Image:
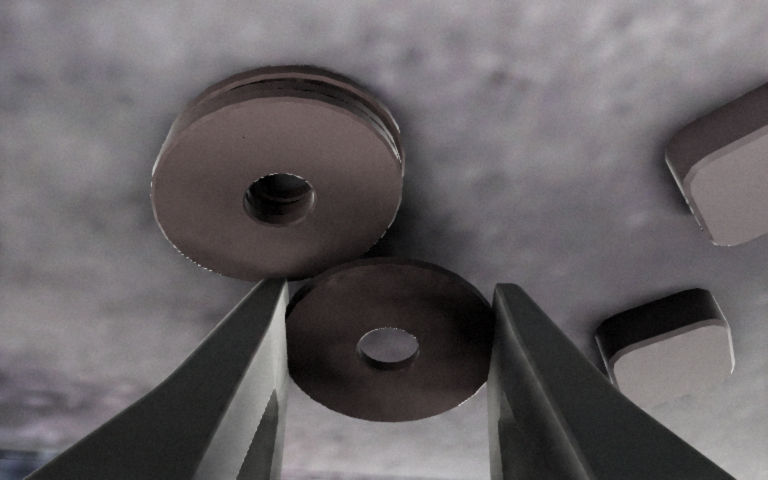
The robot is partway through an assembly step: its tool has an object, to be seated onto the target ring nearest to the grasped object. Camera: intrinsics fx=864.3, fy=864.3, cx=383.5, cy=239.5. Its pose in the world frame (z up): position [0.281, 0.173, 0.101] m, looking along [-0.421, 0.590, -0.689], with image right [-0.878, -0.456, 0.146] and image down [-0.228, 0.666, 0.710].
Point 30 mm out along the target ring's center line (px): (299, 419)
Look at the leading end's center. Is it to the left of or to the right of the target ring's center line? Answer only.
Right
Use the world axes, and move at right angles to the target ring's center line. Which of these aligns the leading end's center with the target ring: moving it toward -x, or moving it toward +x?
+x
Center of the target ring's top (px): (279, 201)
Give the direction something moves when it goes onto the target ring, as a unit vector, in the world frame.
[0.00, 0.00, -1.00]
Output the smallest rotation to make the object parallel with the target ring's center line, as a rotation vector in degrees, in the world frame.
[-3, -12, 0]
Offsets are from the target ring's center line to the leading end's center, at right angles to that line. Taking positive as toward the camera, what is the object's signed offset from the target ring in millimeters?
-23.5 mm
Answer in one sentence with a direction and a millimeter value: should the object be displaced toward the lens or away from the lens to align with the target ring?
It should be displaced 23.5 mm toward the lens.
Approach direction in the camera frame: [-0.15, -0.71, 0.69]
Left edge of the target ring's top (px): (153, 219)
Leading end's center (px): (389, 339)
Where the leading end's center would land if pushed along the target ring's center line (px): (384, 313)
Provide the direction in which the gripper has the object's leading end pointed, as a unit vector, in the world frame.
[-0.21, 0.04, -0.98]
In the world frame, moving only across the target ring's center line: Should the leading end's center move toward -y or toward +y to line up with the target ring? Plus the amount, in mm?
14.5 mm -y
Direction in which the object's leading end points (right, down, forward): [0.02, -0.62, 0.79]
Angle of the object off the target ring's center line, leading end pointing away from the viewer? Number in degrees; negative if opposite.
+8
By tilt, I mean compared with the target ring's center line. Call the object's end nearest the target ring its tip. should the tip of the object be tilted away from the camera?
no
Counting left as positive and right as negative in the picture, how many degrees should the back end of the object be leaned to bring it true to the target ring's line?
-9°
